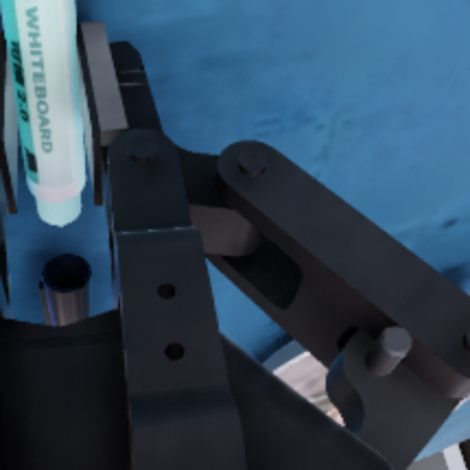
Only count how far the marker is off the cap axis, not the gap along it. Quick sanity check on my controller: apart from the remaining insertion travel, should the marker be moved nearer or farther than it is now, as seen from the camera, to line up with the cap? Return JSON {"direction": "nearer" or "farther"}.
{"direction": "farther"}
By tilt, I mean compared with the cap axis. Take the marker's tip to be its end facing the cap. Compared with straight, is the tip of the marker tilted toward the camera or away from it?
The tip is tilted 3.4° away from the camera.
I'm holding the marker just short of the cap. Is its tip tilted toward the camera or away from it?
Away from the camera.
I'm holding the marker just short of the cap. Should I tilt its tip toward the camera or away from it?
Toward the camera.
